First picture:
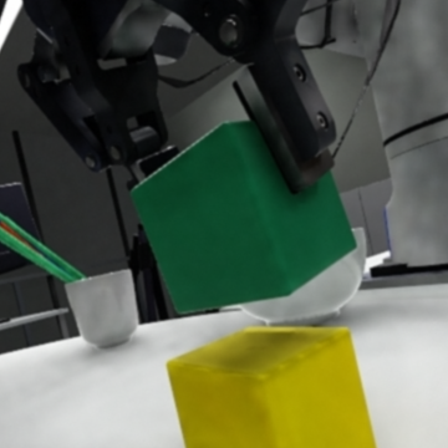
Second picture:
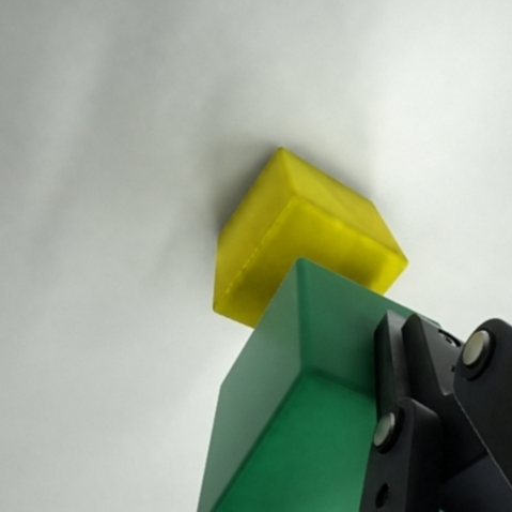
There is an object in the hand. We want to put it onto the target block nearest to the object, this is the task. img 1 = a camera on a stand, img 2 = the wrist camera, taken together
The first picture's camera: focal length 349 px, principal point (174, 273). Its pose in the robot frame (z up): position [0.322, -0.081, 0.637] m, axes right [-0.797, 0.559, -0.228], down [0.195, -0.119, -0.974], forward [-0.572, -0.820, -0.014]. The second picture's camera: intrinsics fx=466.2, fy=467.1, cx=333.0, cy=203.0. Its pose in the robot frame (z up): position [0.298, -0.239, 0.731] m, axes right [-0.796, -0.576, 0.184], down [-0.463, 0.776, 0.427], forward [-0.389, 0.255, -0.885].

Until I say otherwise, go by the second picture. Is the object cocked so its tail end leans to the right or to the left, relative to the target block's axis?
Left

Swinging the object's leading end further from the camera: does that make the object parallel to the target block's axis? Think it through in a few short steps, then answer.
Leading end at (330, 353)
30 mm back along its center line: (341, 430)
If it were straight, that would be at (351, 440)
The difference has a component of 10.8 px nearer to the camera
At about 2.72 px/mm, that's 10.8 / 2.72 = 4.0 mm
Its tail end leans asin(4.0 / 30) = 8° that way, so its leading end points further from the camera
Answer: No

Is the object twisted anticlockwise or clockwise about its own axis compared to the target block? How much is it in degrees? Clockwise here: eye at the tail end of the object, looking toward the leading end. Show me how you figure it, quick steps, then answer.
Across its leading end, its midline runs from (256, 322) to (397, 382)
Matched to the target block, that would run from (260, 316) to (393, 387)
So it's rolled about 5° anticlockwise
Answer: Anticlockwise, 5 degrees

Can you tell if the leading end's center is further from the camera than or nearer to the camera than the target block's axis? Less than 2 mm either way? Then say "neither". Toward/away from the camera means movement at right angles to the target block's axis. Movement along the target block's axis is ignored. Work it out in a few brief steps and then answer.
The second picture: leading end at (330, 353), target block at (313, 288)
The first picture: leading end at (265, 282), target block at (252, 344)
Let g be the gap along the axis, d the offset away from the second picture's camera, and s the offset to the right in the second picture
s ≈ 0.2 mm
In the second picture it looks 20.3 mm out along the axis: 0.6 g + 0.8 d = 20.3
In the first picture it looks 20.7 mm out along the axis: 0.97 g + 0.25 s = 20.7
Solving: g = 21.3 mm, d = 9.4 mm
Answer: Further

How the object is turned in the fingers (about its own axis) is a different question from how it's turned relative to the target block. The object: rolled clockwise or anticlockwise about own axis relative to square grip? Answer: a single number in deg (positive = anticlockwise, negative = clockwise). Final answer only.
1
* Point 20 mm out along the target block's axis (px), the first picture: (240, 291)
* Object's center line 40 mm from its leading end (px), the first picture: (226, 179)
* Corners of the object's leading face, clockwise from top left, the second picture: (298, 252), (441, 321), (357, 439), (218, 385)
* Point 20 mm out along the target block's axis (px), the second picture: (323, 327)
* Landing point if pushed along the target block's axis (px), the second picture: (319, 309)
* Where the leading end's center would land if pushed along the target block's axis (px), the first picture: (278, 339)

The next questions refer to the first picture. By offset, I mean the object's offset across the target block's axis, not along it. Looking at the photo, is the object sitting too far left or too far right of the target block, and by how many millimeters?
Too far right, 9.5 mm

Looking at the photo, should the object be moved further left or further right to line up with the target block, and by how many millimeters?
Further left, 9.5 mm

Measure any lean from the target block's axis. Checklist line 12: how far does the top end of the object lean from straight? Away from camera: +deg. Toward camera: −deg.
-4°
